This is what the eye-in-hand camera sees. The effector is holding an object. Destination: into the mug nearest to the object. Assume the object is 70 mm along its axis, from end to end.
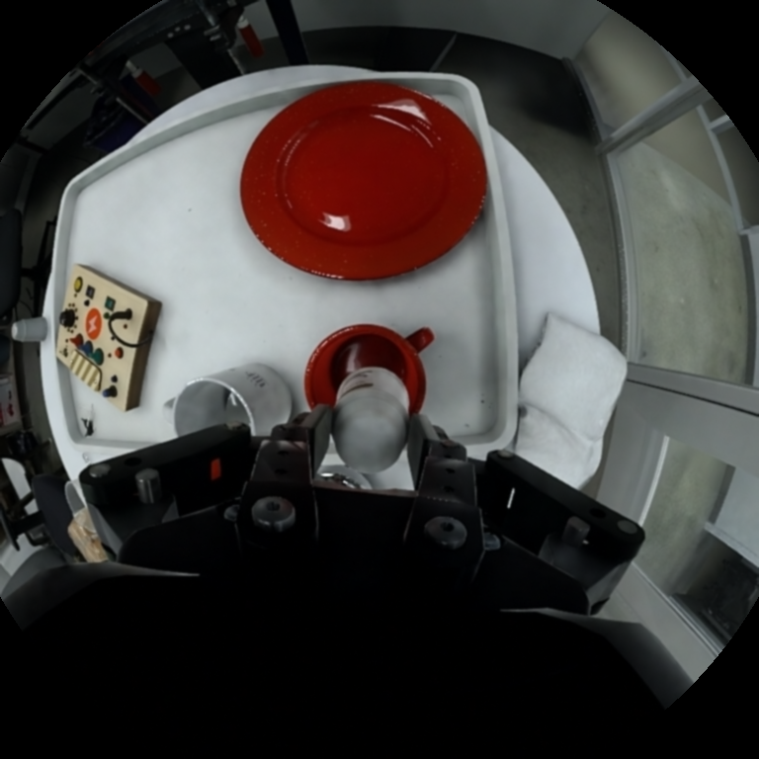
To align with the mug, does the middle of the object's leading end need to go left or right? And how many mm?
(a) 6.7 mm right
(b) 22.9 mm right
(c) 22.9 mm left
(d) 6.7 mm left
d

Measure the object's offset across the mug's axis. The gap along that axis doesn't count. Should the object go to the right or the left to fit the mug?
It should go to the left.

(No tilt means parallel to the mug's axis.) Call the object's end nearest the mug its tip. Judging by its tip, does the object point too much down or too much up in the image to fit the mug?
up

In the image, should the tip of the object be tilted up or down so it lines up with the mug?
down

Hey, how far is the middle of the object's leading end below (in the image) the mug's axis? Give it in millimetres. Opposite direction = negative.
4.0
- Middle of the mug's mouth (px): [364, 386]
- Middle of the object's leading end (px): [372, 402]
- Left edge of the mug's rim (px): [309, 386]
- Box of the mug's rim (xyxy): [309, 331, 419, 439]
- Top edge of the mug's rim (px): [364, 330]
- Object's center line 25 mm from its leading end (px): [371, 413]
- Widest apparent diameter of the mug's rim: 111 px
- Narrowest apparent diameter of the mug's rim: 108 px
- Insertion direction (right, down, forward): [0.00, -0.15, 0.99]
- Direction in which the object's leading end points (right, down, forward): [0.00, -0.18, 0.98]

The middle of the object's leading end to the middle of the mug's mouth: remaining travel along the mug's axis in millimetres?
Hard to tell when looking along the axis: roughly 16 to 39 mm. A look from the side would help.
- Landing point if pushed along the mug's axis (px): [373, 392]
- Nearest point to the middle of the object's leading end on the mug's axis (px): [362, 395]
